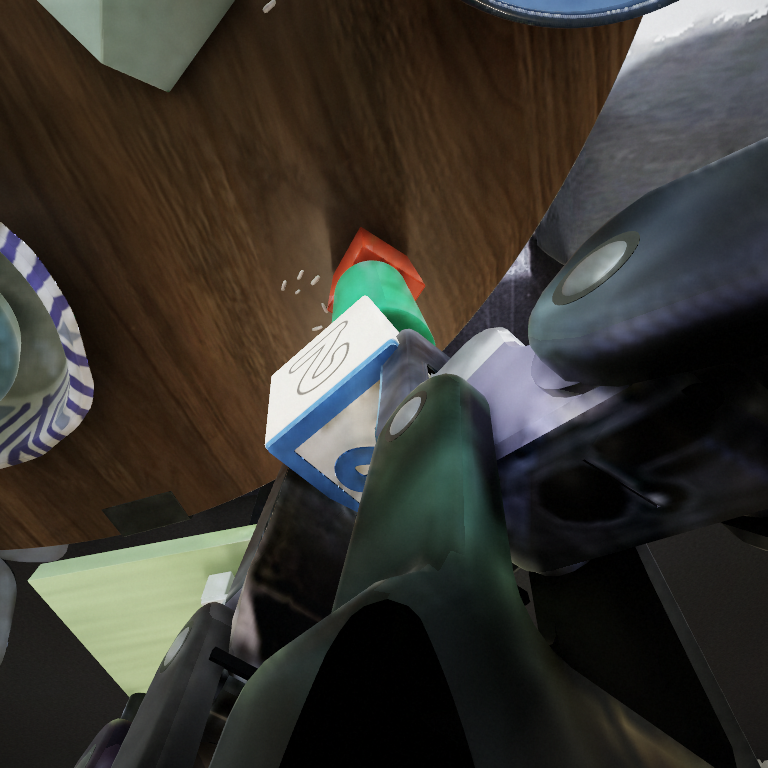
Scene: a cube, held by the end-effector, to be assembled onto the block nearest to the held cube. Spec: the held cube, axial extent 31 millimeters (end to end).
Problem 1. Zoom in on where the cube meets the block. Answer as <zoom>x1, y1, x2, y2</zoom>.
<zoom>210, 250, 510, 550</zoom>
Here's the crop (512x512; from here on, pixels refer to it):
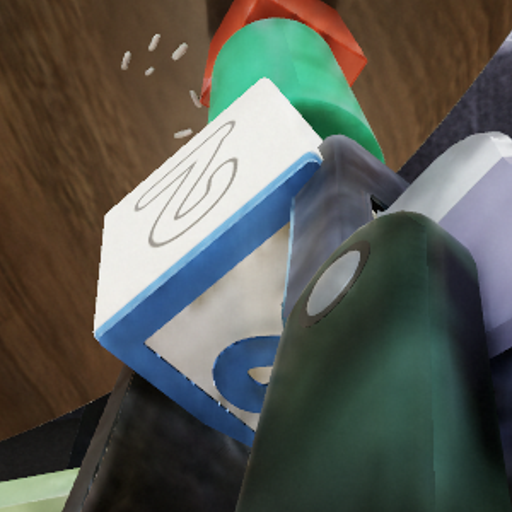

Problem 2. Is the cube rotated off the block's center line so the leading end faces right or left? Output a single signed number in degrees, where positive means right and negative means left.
-7.5

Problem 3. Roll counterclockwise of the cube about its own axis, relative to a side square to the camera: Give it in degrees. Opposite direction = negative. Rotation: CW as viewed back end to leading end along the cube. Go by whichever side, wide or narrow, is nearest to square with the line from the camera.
+24.0

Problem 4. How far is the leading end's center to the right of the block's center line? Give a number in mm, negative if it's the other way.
-6.9

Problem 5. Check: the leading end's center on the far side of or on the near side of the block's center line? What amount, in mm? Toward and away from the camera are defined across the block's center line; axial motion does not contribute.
1.5 mm to the far side

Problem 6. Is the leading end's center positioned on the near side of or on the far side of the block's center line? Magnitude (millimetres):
1.5 mm to the far side

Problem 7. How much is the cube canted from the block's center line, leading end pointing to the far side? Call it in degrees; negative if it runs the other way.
+0.2

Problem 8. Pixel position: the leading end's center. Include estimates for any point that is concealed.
(252, 217)

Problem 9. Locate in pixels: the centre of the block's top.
(295, 190)

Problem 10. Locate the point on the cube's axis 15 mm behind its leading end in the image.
(268, 265)

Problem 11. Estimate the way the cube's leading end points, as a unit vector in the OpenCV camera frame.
[-0.20, -0.44, 0.88]

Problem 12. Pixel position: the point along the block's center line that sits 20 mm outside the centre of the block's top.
(305, 253)

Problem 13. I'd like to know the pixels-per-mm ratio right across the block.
6.5

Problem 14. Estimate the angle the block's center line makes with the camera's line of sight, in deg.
24.4

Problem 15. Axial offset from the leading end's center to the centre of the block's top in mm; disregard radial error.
4.9 mm

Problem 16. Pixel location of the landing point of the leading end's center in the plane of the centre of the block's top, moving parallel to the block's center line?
(252, 203)

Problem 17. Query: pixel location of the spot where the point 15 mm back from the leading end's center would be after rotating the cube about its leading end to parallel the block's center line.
(253, 267)
